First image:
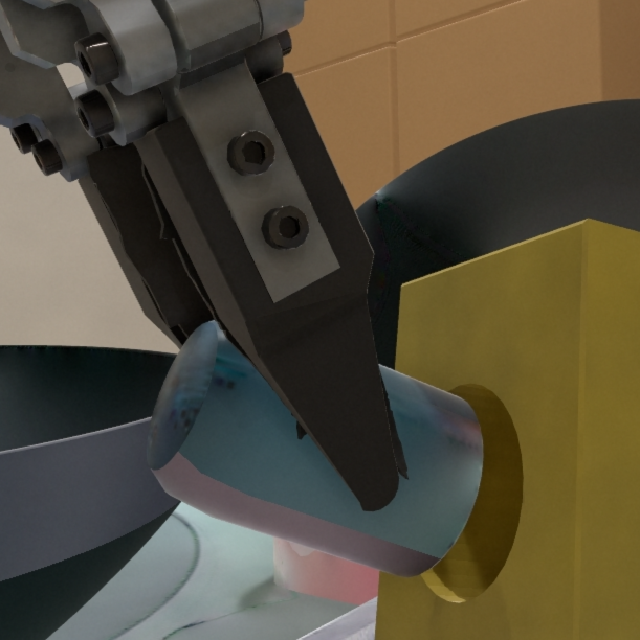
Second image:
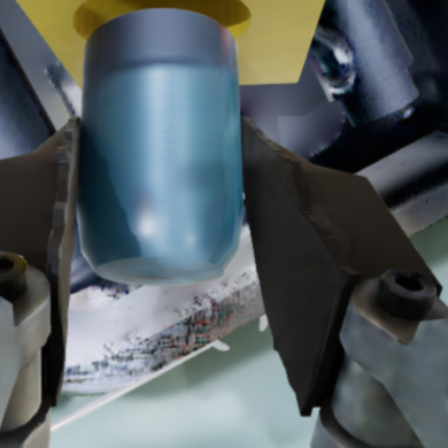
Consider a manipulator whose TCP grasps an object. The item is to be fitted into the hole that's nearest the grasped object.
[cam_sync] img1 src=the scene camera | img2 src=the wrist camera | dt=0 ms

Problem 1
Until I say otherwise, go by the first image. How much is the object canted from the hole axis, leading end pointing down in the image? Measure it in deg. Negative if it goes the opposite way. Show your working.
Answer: Leading end at (428, 484)
30 mm back along its center line: (267, 426)
If it were straight, that would be at (258, 464)
The difference has a component of 39.5 px up in the image
At about 6.77 px/mm, that's 39.5 / 6.77 = 5.8 mm
Its back end leans asin(5.8 / 30) = 11° that way, so its leading end points down in the image
Final answer: 11
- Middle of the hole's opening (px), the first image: (459, 489)
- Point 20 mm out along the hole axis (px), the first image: (352, 477)
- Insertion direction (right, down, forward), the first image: [0.88, 0.20, 0.44]
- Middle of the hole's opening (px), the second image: (160, 24)
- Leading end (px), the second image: (160, 52)
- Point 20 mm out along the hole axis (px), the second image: (160, 122)
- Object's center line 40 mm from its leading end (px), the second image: (159, 248)
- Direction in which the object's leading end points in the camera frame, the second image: [0.03, -0.95, 0.32]
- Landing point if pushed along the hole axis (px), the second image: (160, 23)
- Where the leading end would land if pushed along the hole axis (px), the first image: (459, 488)
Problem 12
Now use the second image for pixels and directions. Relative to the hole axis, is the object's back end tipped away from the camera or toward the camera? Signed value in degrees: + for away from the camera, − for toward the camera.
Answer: -11
